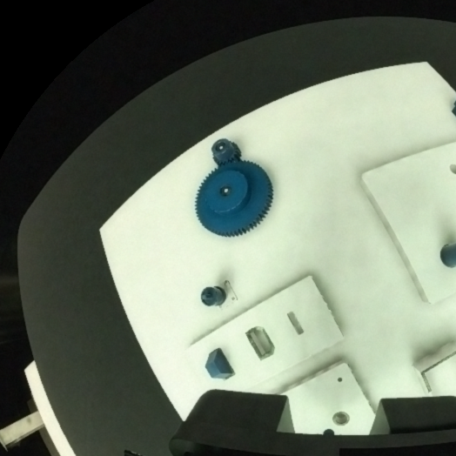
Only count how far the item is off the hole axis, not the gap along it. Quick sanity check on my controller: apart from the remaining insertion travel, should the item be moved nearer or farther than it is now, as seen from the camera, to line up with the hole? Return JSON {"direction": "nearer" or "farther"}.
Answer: {"direction": "nearer"}

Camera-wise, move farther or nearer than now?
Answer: Nearer

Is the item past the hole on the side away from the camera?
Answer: Yes

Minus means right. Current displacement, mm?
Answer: 9.9 mm

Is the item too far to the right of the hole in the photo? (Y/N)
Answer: N

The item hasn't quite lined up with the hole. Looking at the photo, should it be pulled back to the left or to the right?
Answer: It should be pulled back to the right.
